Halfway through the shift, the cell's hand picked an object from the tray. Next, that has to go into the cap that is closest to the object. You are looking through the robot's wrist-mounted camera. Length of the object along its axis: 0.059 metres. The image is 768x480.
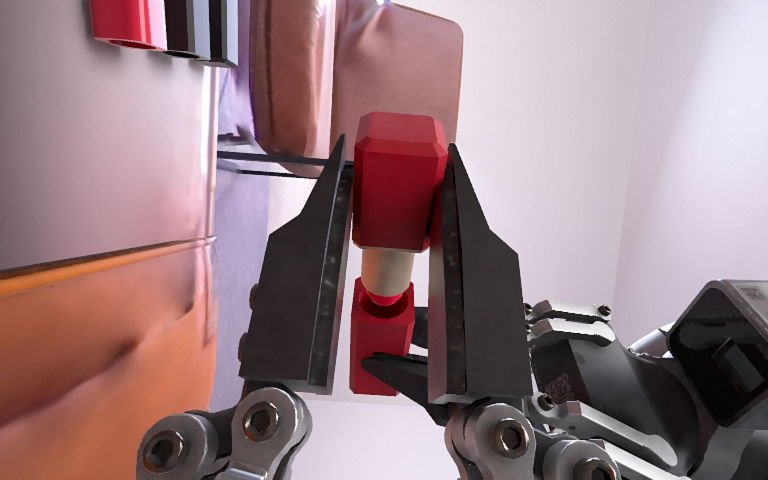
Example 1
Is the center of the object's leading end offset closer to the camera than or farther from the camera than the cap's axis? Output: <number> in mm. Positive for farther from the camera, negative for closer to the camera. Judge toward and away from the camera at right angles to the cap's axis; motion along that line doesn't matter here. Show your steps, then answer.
Leading end at (383, 298), cap at (383, 299)
Gap along the axis ≈ 2.4 mm
Pushed straight in, it lands at (383, 303)
Its miss has a component of 4.3 px closer to the camera
Scale that way ≈ 2.28 px/mm
Offset = 4.3 / 2.28 = 1.9 mm
=> -1.9

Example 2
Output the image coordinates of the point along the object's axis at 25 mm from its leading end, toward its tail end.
(389, 239)

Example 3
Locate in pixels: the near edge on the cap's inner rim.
(381, 318)

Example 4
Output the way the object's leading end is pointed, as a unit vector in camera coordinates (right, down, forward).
[-0.07, 0.77, 0.63]

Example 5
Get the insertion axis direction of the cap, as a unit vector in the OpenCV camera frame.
[-0.07, 0.76, 0.64]

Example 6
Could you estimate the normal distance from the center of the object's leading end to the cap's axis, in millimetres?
1.9
